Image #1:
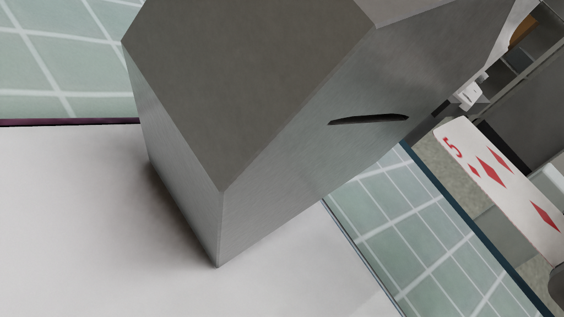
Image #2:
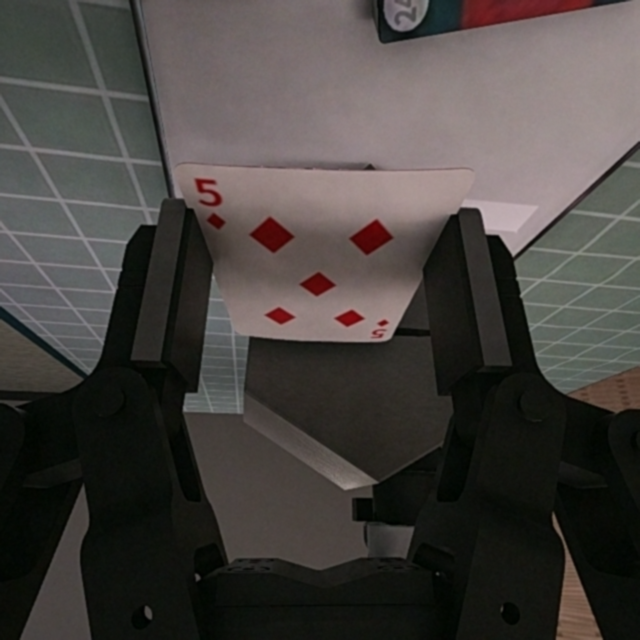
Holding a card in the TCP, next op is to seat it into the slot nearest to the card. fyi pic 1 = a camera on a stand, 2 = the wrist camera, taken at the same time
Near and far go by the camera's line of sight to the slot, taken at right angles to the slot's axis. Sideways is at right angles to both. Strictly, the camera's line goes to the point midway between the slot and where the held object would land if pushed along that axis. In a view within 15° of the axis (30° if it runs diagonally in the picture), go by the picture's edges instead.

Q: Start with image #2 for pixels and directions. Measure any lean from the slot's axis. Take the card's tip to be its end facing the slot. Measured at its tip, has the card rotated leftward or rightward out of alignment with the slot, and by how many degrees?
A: Rightward, 5.4°
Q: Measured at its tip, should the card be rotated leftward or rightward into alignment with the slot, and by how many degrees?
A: Leftward, 5.4°
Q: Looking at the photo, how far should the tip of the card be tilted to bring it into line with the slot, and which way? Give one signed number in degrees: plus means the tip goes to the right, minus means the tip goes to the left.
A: -5.4°
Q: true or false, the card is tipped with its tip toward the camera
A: false
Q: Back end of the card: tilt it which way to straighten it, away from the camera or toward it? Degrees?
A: Away from the camera, 4.0°
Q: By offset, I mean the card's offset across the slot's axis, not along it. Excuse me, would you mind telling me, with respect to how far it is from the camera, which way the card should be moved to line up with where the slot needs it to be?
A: Farther from the camera
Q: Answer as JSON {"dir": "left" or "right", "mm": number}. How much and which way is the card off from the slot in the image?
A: {"dir": "left", "mm": 19.0}
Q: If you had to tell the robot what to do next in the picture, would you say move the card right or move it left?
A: I'd say move it right.
